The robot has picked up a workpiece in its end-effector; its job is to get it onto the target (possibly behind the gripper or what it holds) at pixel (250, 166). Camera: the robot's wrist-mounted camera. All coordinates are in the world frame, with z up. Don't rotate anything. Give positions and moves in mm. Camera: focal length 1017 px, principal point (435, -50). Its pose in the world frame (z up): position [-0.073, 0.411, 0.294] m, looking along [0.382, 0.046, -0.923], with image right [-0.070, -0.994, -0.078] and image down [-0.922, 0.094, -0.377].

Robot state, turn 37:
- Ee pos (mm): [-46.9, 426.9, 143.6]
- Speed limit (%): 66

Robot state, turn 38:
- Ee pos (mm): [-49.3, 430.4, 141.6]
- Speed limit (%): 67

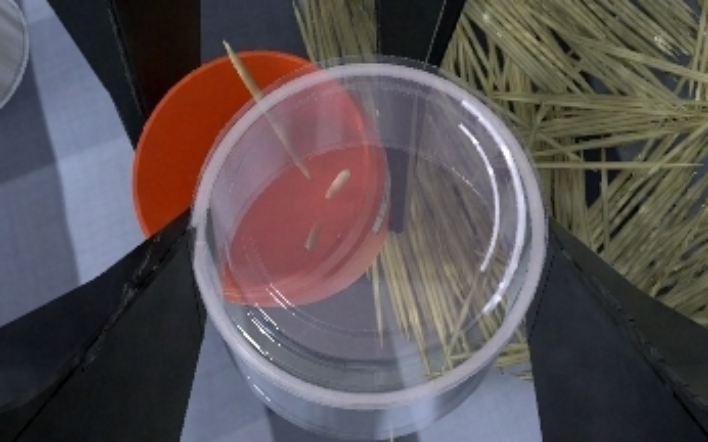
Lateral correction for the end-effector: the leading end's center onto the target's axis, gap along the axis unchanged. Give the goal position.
[-26.8, 453.0, 141.6]
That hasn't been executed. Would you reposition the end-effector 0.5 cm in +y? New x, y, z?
[-49.3, 435.4, 141.6]
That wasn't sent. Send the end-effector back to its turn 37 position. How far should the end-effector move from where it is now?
[2.4, -3.5, 2.0]
